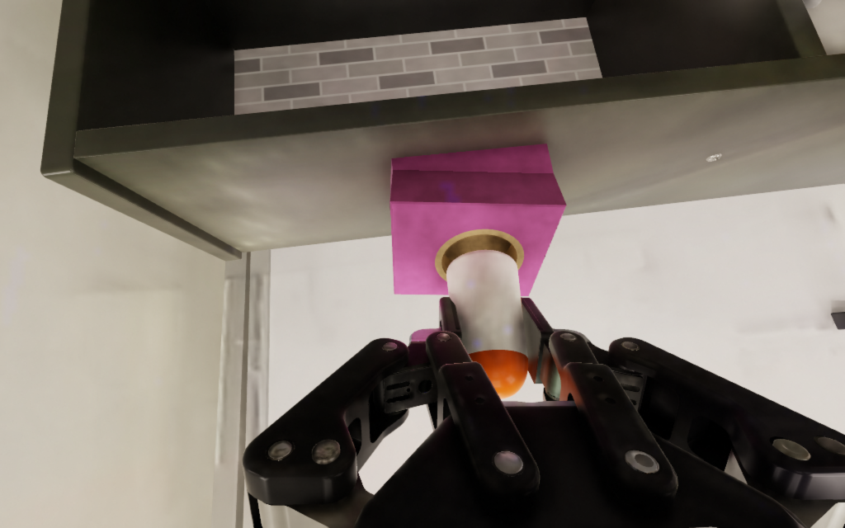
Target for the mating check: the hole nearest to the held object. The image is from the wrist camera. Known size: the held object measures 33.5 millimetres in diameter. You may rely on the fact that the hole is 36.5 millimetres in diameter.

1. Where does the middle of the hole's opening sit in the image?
(479, 261)

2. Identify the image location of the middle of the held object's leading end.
(480, 267)

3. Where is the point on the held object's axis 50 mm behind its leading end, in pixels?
(492, 370)

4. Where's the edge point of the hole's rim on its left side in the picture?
(442, 266)

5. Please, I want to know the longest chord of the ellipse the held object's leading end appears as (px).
68 px

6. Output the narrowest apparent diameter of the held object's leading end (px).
36 px

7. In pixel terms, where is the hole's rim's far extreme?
(482, 284)

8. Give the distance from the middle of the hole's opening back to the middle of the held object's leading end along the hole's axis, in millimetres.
3.8 mm

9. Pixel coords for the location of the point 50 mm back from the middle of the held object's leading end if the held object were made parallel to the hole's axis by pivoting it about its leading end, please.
(495, 364)

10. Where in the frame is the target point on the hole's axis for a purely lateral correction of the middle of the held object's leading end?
(479, 267)

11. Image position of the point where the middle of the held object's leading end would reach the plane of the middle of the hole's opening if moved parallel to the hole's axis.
(480, 261)

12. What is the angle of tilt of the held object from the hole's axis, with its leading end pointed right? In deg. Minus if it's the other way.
1.5

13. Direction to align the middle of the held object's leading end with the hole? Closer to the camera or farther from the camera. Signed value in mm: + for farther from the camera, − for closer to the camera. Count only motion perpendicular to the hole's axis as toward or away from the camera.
-0.3

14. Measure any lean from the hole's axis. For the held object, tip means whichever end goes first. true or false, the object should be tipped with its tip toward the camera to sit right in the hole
false

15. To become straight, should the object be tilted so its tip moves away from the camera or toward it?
It should be tilted so its tip moves away from the camera.
